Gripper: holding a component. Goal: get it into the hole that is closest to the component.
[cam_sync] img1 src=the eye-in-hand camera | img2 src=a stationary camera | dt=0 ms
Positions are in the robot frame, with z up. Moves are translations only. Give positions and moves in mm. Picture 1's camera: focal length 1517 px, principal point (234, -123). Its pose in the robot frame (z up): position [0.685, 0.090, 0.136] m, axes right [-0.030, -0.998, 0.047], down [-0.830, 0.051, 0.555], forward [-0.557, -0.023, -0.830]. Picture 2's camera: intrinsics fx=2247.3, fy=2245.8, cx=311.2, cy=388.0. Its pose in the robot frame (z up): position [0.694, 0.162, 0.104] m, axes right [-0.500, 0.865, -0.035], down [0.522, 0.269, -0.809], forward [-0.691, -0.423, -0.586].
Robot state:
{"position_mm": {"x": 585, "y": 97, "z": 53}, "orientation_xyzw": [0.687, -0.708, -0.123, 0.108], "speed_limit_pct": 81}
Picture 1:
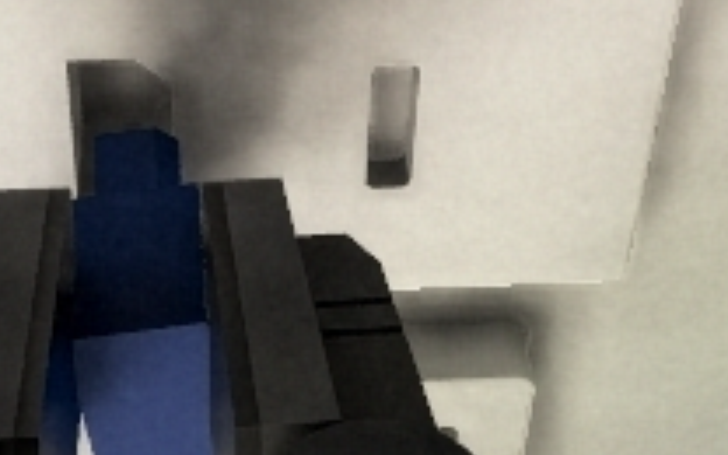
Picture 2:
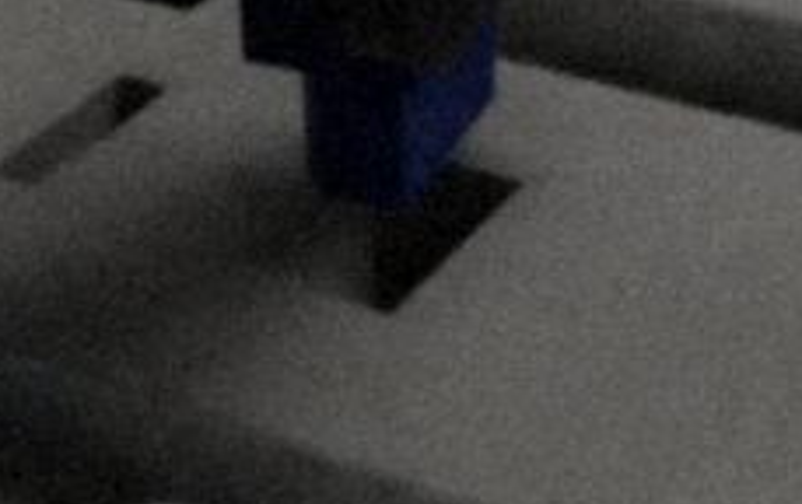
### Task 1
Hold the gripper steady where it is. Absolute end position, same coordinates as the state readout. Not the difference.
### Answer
{"x": 585, "y": 97, "z": 53}

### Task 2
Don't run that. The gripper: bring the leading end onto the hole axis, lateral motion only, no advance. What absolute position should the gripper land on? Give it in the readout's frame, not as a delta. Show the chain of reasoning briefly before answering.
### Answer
Now at {"x": 585, "y": 97, "z": 53}
Move by {"x": 5, "y": 2, "z": 0}
x: 585 + 5 = 590
y: 97 + 2 = 99
z: 53 + 0 = 53
Answer: {"x": 590, "y": 99, "z": 53}
